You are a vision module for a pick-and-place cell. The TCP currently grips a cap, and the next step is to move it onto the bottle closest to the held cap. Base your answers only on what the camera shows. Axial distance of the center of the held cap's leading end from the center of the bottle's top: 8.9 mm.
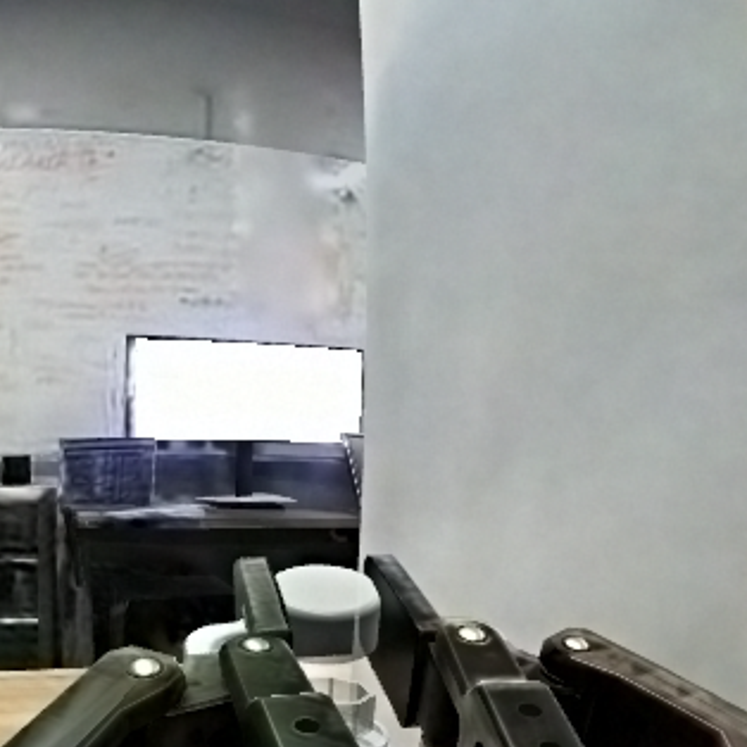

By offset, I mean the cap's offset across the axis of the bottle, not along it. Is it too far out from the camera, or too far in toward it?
Too far out from the camera, 11 mm.
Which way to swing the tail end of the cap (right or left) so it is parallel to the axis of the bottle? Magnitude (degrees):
0°
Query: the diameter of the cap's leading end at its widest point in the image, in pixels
116 px
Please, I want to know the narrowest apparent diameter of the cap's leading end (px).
57 px
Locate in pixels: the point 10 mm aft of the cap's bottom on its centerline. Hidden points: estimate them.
[323, 592]
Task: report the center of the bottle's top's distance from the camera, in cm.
16.0 cm
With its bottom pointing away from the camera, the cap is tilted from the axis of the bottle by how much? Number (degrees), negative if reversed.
15
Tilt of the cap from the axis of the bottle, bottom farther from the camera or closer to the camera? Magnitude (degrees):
farther, 15°
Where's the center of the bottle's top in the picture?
[327, 689]
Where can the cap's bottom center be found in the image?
[320, 634]
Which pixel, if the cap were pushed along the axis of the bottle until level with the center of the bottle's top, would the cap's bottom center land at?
[318, 673]
